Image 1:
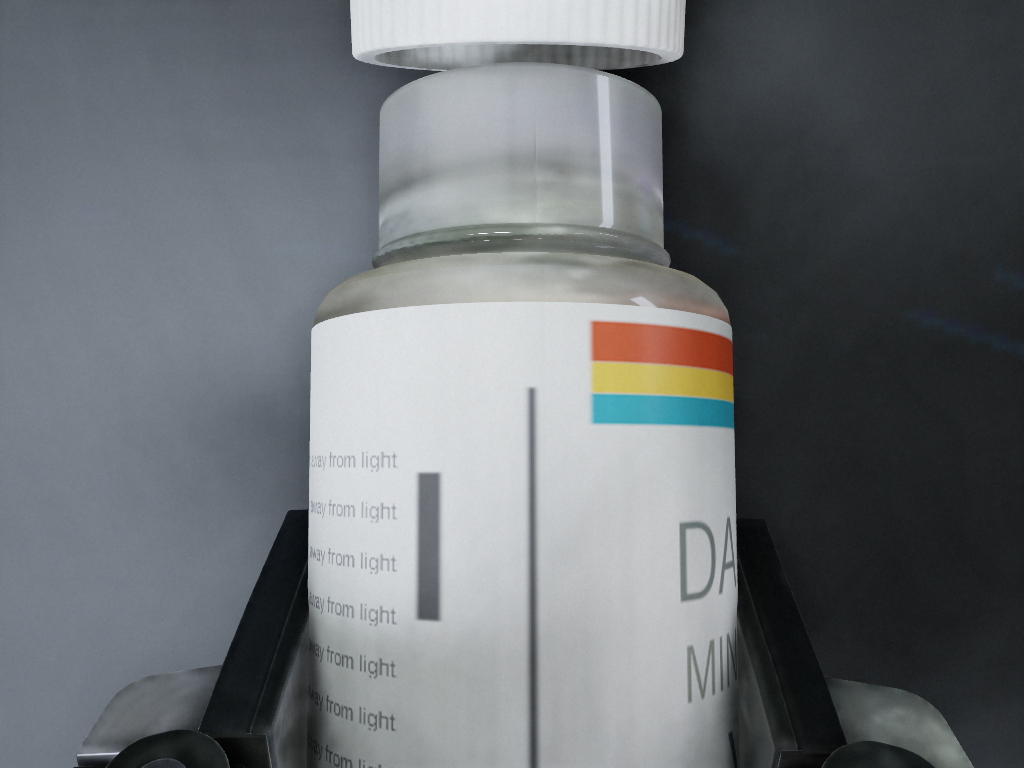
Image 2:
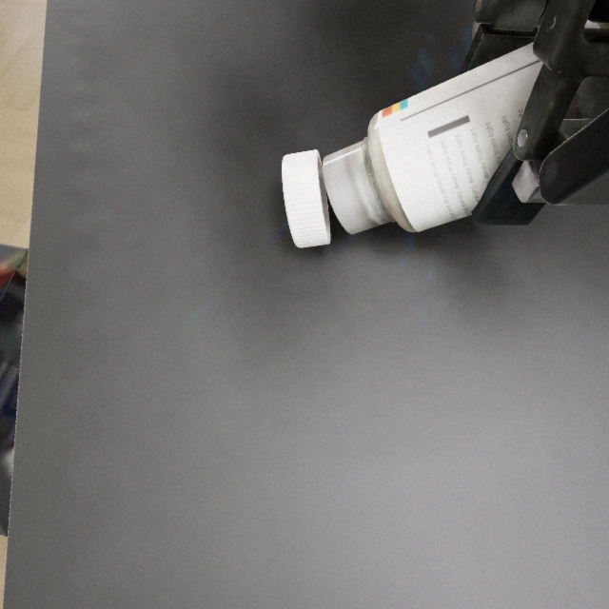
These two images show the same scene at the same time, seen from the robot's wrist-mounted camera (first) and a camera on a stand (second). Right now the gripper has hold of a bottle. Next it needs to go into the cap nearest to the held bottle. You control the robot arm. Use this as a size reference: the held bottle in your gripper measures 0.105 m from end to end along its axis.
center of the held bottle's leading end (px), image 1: [520, 121]
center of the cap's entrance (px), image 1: [517, 59]
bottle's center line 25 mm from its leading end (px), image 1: [521, 320]
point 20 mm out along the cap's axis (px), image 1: [517, 225]
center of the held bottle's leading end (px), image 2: [340, 195]
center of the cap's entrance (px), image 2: [323, 197]
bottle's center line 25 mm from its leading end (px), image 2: [396, 174]
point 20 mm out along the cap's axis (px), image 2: [370, 190]
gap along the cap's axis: 7.3 mm
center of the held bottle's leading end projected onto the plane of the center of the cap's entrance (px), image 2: [324, 197]
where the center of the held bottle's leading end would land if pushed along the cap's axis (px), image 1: [520, 60]
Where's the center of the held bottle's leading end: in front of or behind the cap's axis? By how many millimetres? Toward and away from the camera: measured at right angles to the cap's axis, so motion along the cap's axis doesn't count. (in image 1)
0.7 mm behind
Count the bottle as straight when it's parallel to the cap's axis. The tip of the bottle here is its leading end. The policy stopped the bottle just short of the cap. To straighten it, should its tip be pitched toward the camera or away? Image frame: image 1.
Its tip should be pitched toward the camera.
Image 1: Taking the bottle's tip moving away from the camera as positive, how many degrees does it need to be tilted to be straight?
-19°
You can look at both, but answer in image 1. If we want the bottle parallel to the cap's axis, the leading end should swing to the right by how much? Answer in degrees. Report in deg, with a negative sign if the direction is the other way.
0
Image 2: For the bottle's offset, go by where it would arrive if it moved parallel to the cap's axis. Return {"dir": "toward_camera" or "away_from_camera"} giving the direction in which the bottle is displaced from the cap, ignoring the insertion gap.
{"dir": "away_from_camera"}
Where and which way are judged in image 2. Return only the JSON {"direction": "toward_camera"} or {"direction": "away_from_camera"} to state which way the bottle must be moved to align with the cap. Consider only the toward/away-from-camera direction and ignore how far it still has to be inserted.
{"direction": "toward_camera"}
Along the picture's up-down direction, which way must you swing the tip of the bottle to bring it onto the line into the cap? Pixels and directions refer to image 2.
Upward
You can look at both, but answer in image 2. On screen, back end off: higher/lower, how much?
Higher, 12°
